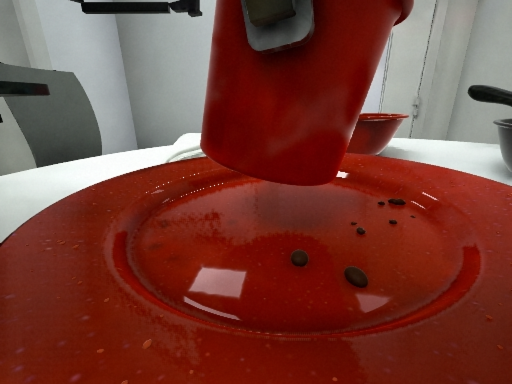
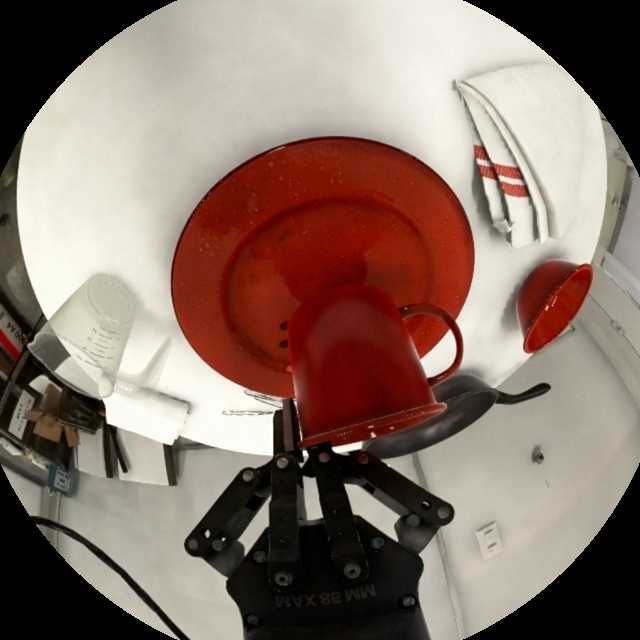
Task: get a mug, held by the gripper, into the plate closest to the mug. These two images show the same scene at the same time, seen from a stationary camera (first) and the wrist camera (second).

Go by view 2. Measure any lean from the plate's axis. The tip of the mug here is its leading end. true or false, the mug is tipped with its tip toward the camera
true

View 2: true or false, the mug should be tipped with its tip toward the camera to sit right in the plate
false

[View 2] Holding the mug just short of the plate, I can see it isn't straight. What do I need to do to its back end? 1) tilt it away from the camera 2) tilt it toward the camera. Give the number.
2

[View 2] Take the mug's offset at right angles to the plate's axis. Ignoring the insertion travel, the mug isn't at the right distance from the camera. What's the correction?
Move it farther from the camera.

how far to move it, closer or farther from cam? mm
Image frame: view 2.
farther, 1 mm

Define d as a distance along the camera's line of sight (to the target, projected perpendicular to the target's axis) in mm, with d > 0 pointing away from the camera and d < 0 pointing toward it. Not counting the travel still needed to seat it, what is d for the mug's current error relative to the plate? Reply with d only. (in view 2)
-1
